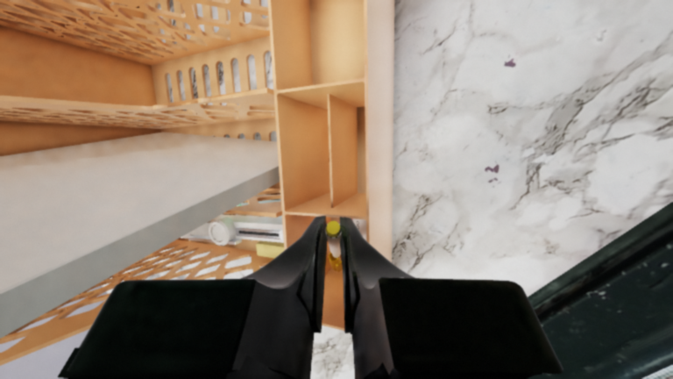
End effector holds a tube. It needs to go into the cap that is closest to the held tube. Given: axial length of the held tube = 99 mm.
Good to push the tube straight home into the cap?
Not yet. Tilt the tube's rear end 14° further from the camera, pivoting on its leading end. Shift the tube 2.7 mm to the left. Then slide it straight in.

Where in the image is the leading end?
(336, 253)

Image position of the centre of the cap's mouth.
(333, 255)

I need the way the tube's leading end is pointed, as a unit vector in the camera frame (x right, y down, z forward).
[0.02, 0.38, 0.92]

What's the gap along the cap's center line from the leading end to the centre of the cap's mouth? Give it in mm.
Can't tell exactly at this size: about 0 to 14 mm. A closer look would help.

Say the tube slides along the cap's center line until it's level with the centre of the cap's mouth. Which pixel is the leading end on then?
(336, 255)
